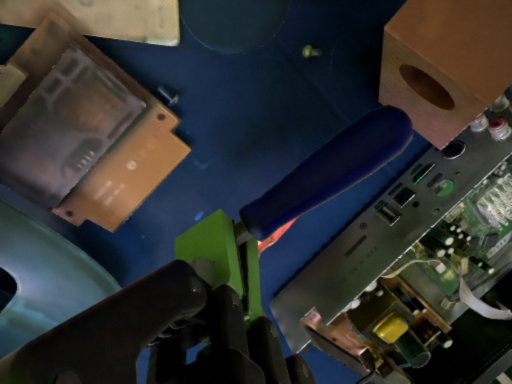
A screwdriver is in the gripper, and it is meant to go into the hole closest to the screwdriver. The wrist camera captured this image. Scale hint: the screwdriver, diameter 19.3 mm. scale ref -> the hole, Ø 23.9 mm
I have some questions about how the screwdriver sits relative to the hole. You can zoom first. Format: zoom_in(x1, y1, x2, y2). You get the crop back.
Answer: zoom_in(202, 10, 512, 320)
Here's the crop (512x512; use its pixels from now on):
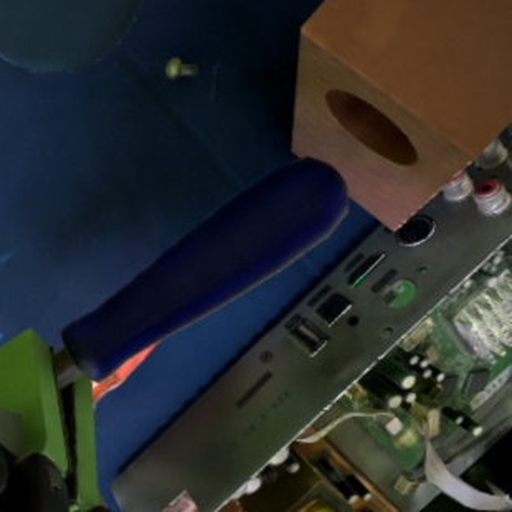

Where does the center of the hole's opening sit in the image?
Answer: [370, 128]

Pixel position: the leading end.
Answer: [337, 177]

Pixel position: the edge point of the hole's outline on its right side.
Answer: [415, 164]

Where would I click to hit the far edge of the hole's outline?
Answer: [359, 140]

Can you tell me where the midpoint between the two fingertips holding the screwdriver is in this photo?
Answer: [16, 380]

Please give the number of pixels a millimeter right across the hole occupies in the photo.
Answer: 4.7

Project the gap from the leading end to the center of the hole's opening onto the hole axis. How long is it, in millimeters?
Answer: 12 mm

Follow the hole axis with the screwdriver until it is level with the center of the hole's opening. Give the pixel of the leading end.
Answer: [376, 134]

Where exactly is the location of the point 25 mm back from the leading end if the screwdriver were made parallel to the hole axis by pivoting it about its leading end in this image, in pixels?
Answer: [257, 264]

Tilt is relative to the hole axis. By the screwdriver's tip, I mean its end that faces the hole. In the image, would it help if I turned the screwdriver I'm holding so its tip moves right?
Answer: No

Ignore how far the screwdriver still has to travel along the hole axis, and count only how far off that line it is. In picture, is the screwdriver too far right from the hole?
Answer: Yes

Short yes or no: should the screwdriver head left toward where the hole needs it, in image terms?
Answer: Yes
